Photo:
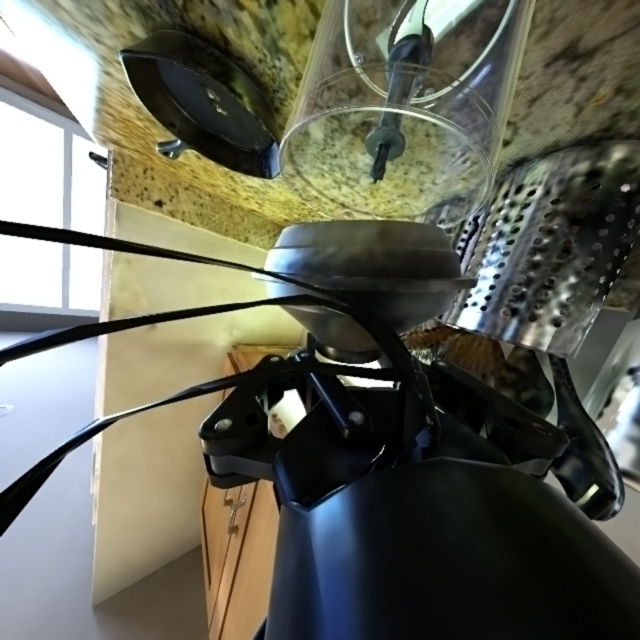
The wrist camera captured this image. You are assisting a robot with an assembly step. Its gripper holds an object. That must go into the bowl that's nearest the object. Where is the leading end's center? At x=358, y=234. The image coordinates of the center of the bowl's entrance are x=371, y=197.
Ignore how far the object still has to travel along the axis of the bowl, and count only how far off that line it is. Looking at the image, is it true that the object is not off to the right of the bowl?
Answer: Yes
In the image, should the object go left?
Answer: No
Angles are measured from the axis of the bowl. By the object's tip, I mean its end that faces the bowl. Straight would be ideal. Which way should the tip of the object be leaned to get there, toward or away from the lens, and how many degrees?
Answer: Away from the lens, 9.4°
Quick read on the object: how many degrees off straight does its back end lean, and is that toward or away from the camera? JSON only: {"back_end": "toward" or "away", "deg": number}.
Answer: {"back_end": "away", "deg": 9.4}
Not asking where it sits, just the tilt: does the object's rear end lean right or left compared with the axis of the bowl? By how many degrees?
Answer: right, 11.6 degrees
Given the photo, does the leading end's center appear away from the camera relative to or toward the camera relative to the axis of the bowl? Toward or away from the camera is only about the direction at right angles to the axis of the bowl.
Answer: toward
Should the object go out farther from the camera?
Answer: Yes
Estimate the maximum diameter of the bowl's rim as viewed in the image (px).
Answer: 206 px
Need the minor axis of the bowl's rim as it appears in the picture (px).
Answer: 122 px
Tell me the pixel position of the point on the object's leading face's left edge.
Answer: x=285, y=233
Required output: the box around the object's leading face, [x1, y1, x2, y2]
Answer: [282, 218, 446, 242]
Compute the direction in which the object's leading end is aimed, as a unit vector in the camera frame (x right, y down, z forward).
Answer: [0.03, -0.95, -0.31]
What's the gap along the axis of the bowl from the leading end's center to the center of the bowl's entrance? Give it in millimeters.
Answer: 30.4 mm
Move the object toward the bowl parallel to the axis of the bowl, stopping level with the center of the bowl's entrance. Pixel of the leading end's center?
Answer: x=371, y=187
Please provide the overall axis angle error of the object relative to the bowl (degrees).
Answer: 14.9 degrees
